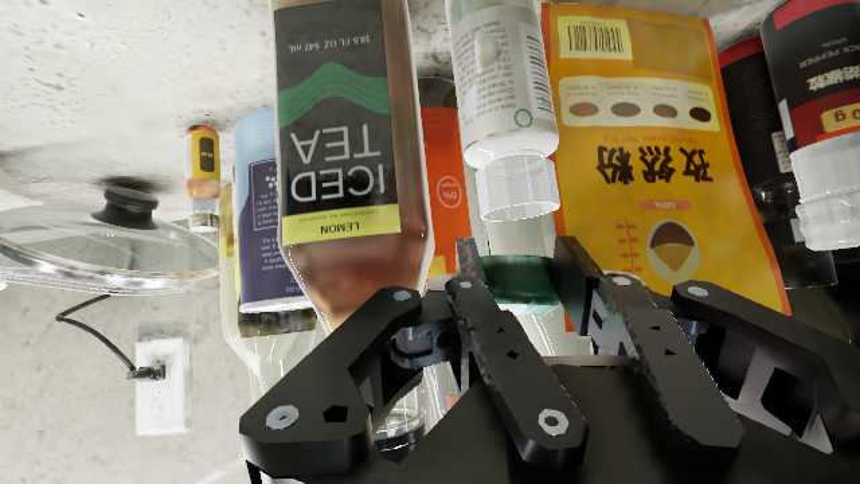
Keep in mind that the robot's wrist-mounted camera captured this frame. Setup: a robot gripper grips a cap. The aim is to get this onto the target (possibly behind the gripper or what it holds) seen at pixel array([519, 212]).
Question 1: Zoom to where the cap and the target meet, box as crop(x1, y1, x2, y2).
crop(420, 170, 600, 350)
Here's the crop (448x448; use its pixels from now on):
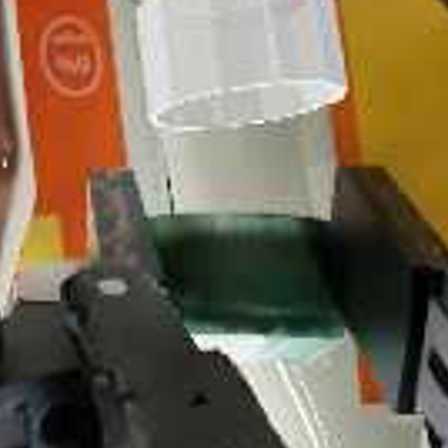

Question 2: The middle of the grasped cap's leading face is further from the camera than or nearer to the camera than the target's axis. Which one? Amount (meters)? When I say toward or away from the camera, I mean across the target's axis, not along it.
Unclear from this view: somewhere between 0.0050 m nearer and 0.0080 m further. A closer look or another angle would help.

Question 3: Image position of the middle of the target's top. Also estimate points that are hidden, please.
(245, 107)

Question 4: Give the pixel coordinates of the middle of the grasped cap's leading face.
(219, 225)

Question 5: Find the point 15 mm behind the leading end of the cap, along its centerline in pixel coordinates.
(220, 313)

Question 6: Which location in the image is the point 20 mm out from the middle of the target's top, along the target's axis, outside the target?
(261, 223)

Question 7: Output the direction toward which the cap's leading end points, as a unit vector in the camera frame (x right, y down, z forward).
[0.01, -0.99, 0.15]

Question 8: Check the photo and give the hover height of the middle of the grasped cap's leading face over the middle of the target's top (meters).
0.0192 m

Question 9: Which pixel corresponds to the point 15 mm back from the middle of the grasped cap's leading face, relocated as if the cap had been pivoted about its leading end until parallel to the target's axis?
(231, 313)

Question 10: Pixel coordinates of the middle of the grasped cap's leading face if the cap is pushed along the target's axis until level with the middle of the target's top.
(204, 115)

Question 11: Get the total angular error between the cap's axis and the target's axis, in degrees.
7°

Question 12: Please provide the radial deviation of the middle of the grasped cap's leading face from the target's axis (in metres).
0.0074 m
